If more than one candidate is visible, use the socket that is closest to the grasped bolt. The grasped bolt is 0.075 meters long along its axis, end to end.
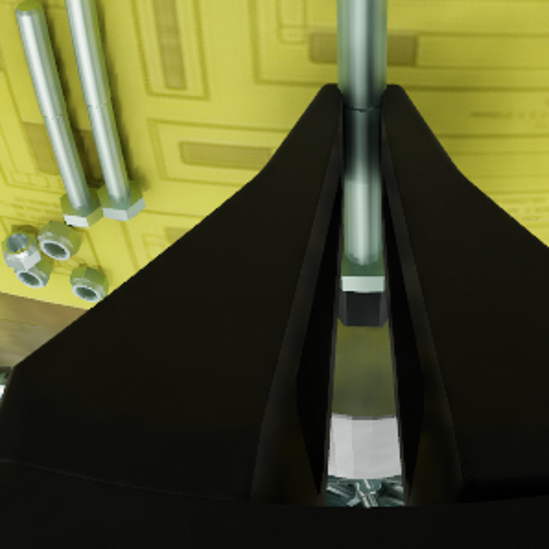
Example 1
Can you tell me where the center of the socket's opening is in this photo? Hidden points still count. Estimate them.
[363, 300]

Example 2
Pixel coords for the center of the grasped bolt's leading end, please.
[363, 268]

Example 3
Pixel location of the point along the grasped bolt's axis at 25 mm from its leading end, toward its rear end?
[362, 175]

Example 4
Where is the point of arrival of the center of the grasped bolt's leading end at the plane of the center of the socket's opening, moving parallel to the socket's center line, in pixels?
[362, 320]

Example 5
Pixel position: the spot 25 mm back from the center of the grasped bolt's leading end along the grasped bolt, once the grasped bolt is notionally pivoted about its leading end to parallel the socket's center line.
[365, 184]

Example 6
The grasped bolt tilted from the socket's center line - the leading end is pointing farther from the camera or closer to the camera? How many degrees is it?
5 degrees closer

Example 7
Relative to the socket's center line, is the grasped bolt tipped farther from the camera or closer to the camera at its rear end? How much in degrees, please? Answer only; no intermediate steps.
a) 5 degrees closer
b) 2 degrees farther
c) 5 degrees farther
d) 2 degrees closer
c

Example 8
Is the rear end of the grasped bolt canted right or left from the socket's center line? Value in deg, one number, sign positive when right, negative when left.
-1

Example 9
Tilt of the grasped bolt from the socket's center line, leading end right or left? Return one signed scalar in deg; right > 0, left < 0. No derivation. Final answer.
1

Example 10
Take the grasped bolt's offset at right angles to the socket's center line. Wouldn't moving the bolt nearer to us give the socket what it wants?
No

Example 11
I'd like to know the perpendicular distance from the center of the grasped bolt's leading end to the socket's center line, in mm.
5.4
